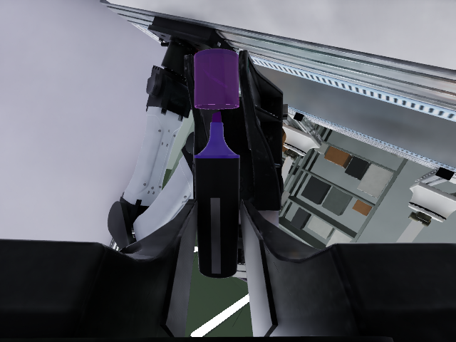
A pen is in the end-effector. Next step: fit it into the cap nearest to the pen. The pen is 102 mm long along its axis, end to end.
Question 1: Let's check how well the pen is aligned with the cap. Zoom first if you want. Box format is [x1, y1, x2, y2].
[160, 80, 260, 180]
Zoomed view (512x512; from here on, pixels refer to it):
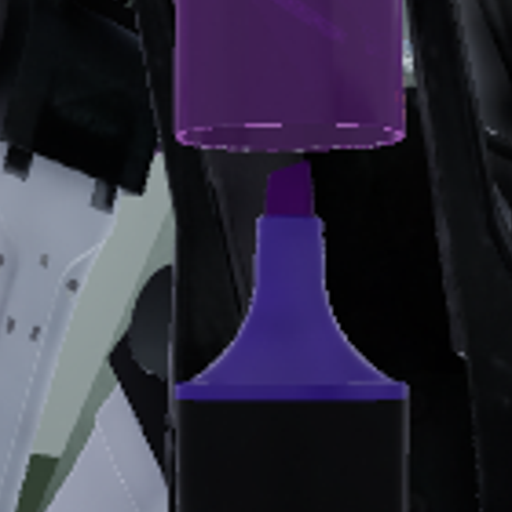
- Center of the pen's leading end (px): (290, 161)
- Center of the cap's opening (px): (290, 137)
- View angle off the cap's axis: 79°
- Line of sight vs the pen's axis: 81°
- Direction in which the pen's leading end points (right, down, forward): [0.00, -1.00, -0.09]
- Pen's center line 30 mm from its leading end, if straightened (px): (292, 417)
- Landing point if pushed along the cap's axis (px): (289, 135)
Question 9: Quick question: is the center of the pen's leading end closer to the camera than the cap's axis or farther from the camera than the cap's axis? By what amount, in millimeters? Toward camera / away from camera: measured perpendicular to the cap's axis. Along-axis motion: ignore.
Unclear from this view: somewhere between 10.0 mm closer and 0.0 mm. I'd look again from closer, or from another side.
